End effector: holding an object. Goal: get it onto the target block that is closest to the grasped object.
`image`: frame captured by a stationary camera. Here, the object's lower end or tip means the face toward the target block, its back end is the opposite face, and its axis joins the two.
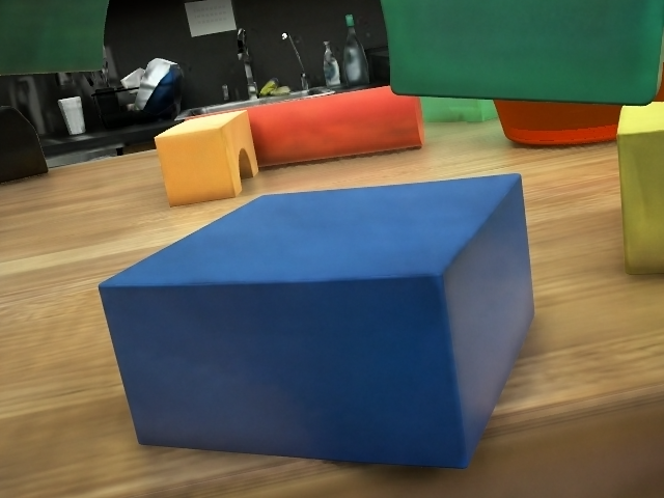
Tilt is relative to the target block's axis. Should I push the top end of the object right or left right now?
Left
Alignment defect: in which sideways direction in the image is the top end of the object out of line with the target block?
Right
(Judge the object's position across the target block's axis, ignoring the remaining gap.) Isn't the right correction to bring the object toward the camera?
No
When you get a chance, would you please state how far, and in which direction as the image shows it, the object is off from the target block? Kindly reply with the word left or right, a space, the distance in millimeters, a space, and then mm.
left 17 mm
